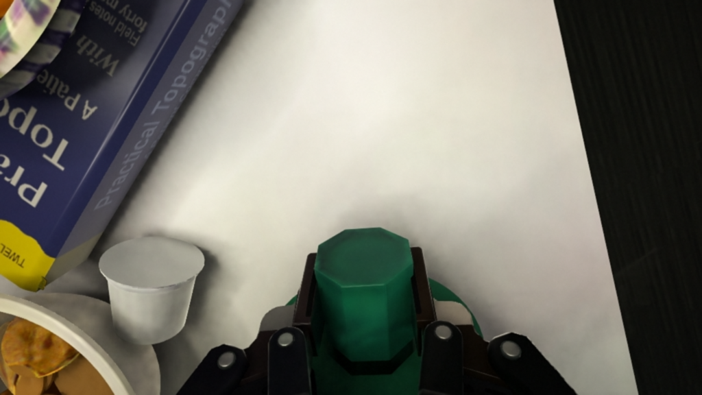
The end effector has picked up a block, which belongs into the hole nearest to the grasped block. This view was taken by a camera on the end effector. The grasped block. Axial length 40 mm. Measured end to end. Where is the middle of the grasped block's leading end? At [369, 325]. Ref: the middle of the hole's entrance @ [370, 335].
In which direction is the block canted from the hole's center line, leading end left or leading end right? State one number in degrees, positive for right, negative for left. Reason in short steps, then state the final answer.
Leading end at [369, 325]
30 mm back along its center line: [363, 271]
If it were straight, that would be at [363, 272]
The difference has a component of 0.3 px right
At about 2.48 px/mm, that's 0.3 / 2.48 = 0.1 mm
Its rear end leans asin(0.1 / 30) = 0° that way
So: 0
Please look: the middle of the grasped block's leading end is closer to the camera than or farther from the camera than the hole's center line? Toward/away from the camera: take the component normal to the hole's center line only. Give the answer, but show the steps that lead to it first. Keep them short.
Leading end at [369, 325], hole at [370, 335]
Gap along the axis ≈ 3.0 mm
Pushed straight in, it lands at [370, 330]
Its miss has a component of 5.3 px farther from the camera
Scale that way ≈ 1.81 px/mm
Offset = 5.3 / 1.81 = 2.9 mm
So: Farther
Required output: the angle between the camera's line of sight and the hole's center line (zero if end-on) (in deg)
41
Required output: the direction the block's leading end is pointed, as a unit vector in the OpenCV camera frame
[0.10, 0.89, 0.45]
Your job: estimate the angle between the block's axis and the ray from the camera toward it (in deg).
43
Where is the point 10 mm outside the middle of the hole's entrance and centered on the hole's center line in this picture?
[368, 319]
